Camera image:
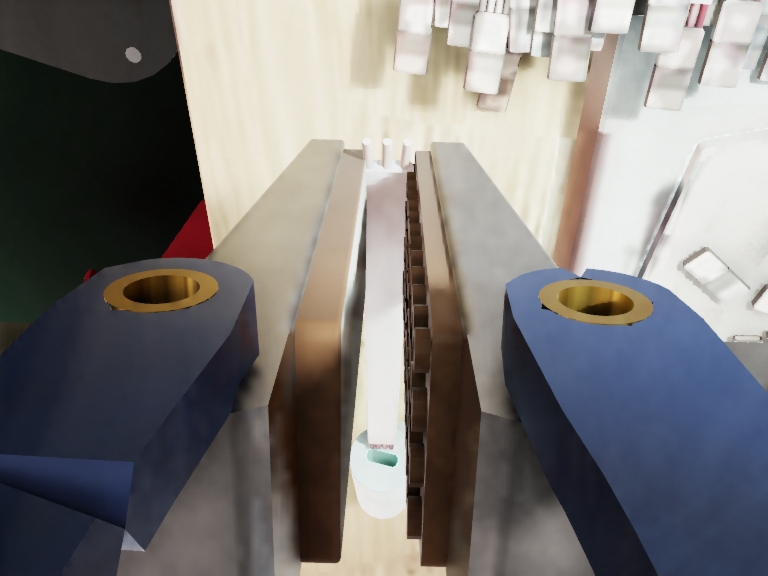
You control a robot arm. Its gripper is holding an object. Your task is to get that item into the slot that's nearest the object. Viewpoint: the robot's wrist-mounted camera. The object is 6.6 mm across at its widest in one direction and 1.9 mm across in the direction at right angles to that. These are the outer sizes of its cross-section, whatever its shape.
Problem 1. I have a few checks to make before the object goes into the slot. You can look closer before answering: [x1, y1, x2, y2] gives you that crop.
[340, 380, 440, 480]
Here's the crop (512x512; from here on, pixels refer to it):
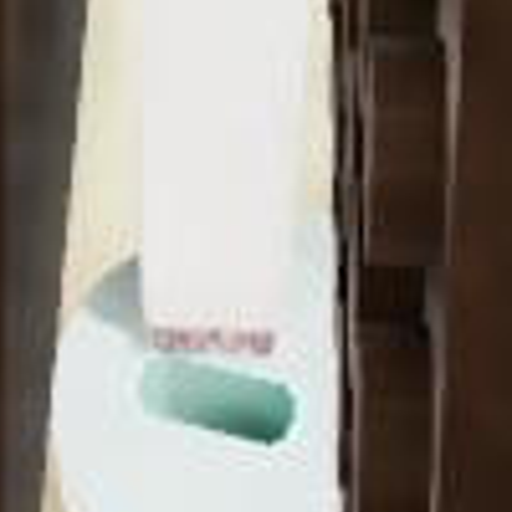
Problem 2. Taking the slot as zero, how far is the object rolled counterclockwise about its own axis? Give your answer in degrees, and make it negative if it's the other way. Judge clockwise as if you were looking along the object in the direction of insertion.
13
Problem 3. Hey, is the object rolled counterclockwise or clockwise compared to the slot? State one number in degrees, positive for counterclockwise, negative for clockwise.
13
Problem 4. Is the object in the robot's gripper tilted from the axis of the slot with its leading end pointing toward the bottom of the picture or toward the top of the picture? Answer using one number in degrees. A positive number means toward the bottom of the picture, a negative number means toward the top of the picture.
7
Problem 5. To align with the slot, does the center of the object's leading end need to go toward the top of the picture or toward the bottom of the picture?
Down
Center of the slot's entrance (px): (216, 399)
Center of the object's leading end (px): (213, 343)
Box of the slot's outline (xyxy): [137, 355, 295, 444]
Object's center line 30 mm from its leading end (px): (218, 104)
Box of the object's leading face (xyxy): [151, 329, 276, 356]
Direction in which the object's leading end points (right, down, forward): [-0.01, 0.50, 0.87]
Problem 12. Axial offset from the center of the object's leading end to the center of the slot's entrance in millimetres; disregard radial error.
Can't tell exactly from nearly end-on: probably 0 to 13 mm. A look from the side would help.
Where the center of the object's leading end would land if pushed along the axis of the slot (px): (214, 354)
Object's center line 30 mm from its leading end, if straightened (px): (208, 188)
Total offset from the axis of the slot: 2 mm
